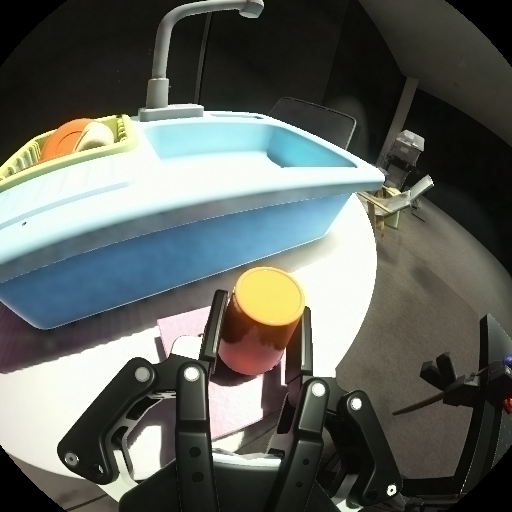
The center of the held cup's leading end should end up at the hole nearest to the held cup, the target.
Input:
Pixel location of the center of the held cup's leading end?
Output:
(249, 343)
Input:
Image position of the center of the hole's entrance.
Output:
(250, 341)
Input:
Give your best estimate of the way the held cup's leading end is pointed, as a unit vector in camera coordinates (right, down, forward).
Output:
[-0.19, 0.72, 0.67]
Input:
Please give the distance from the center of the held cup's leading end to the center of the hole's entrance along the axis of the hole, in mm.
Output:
1.3 mm
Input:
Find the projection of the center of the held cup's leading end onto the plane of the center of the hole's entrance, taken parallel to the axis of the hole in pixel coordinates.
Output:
(249, 344)
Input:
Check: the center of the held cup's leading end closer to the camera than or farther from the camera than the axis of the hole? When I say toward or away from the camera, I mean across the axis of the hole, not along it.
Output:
Closer
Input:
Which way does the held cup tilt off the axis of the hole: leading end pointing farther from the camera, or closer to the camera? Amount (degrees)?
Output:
Closer, 1 degree
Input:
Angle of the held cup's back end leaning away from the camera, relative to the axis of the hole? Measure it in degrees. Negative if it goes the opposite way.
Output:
1
